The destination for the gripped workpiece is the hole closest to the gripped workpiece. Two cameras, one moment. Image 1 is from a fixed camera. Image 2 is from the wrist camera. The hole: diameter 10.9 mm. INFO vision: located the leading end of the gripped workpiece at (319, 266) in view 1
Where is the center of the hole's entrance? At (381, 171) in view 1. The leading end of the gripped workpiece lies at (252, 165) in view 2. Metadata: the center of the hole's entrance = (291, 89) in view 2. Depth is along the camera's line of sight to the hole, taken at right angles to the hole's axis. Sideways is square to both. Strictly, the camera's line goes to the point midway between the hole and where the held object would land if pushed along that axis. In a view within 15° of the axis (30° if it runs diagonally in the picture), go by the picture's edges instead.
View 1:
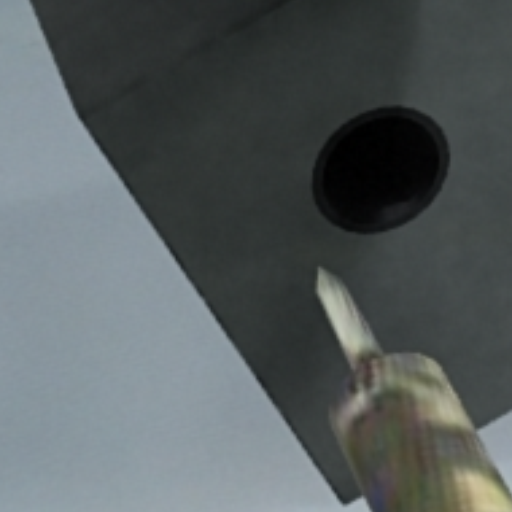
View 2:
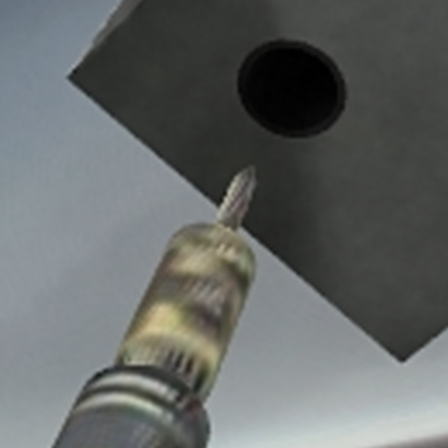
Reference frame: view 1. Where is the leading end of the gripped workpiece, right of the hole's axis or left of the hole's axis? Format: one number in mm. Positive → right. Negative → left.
-9.0
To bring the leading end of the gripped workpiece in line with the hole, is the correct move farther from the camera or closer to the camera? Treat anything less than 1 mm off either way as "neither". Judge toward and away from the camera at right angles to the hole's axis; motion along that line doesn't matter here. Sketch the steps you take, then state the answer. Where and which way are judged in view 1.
View 1: leading end at (319, 266), hole at (381, 171)
View 2: leading end at (252, 165), hole at (291, 89)
Let g be the gap along the axis, d the offset away from view 1's camera, and s the offset to the right in view 1
s ≈ -9.0 mm
In view 1 it looks 3.9 mm out along the axis: 0.61 g + 0.79 d + 0.04 s = 3.9
In view 2 it looks -0.7 mm across the axis (right is positive): 0.95 d + 0.33 s = -0.7
Solving: g = 3.9 mm, d = 2.4 mm
Answer: Closer
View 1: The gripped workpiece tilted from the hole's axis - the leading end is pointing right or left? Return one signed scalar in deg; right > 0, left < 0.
1
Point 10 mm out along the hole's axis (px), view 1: (421, 232)
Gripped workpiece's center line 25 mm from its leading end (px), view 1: (414, 451)
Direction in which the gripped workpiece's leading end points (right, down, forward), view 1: [-0.33, -0.63, 0.70]
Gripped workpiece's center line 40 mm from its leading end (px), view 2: (155, 390)
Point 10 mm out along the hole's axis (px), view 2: (272, 132)
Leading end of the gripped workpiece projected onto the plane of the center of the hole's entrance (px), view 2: (259, 148)
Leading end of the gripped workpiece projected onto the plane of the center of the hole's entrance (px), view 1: (305, 242)
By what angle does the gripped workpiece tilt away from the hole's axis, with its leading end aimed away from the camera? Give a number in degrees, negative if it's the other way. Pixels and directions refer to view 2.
-1
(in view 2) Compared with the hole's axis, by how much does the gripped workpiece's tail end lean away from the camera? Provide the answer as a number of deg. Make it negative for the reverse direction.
1
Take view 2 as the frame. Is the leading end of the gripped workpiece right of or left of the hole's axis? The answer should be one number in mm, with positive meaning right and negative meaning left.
-0.7
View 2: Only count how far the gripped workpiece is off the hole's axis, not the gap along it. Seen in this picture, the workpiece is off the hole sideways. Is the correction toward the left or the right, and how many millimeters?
Toward the right, 0.7 mm
